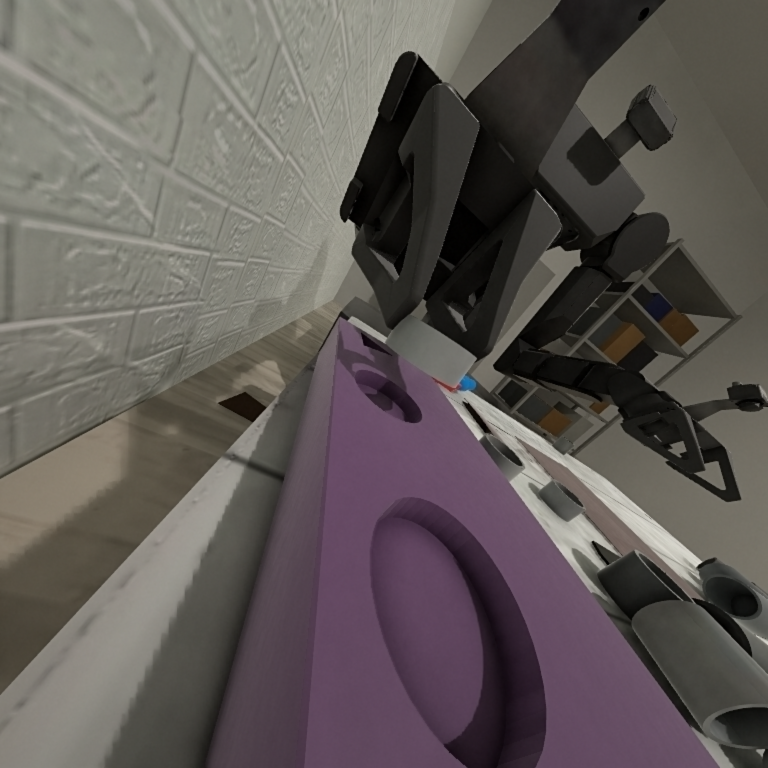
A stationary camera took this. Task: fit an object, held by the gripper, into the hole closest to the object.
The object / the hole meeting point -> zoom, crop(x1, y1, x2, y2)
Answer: crop(330, 290, 510, 470)
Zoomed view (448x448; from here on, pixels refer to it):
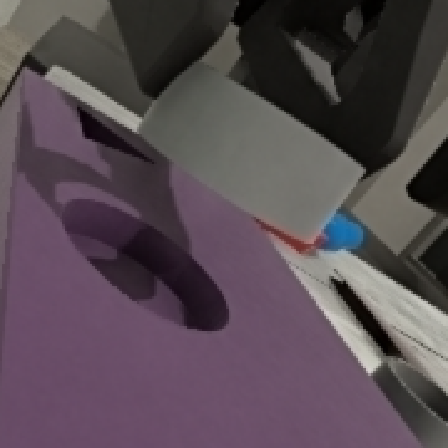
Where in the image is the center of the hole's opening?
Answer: (147, 259)
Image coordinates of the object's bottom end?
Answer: (224, 184)
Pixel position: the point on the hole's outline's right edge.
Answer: (229, 320)
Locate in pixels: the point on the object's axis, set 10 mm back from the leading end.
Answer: (267, 119)
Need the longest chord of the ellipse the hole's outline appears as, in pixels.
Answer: 202 px
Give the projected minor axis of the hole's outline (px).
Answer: 71 px
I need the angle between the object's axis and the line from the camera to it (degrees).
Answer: 85°
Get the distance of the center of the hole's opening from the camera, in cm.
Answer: 8.0 cm
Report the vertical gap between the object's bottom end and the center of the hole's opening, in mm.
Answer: 14.7 mm
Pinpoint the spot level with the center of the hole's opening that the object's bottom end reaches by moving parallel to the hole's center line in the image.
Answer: (161, 267)
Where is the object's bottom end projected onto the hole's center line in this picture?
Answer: (209, 175)
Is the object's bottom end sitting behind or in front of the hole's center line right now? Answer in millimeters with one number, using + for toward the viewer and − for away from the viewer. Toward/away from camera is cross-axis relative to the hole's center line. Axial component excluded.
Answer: -0.9
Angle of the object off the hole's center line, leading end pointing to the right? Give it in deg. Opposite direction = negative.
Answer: 3
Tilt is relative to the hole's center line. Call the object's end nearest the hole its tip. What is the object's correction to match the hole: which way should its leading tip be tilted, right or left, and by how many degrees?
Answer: Left, 3 degrees
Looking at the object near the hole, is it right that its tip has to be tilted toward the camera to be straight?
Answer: No
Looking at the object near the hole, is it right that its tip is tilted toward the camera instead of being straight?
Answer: Yes
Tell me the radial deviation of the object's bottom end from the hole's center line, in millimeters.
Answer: 2.4 mm
